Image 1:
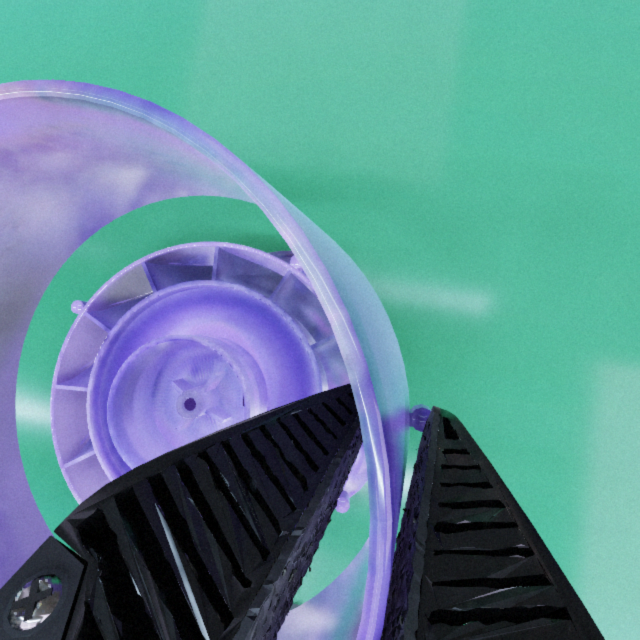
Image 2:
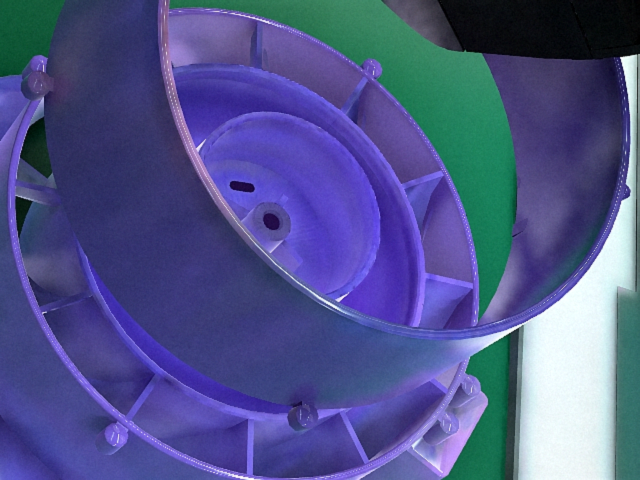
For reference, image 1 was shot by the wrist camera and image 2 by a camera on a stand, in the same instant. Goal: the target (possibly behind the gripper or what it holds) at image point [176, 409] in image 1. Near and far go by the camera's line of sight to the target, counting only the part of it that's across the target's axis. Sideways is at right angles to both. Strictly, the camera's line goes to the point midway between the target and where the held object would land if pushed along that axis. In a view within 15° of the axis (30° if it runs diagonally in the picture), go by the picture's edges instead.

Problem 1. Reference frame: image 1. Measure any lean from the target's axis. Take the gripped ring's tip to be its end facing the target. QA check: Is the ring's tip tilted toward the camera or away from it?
The tip is tilted 7° toward the camera.

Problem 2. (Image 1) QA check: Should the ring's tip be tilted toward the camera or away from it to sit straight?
The tip should be tilted 7° away from the camera.

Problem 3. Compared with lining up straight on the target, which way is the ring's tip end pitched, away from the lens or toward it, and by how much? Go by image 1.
Toward the lens, 7°

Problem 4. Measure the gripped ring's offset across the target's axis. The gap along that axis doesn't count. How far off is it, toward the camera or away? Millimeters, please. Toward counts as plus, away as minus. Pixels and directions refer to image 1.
+10.3 mm
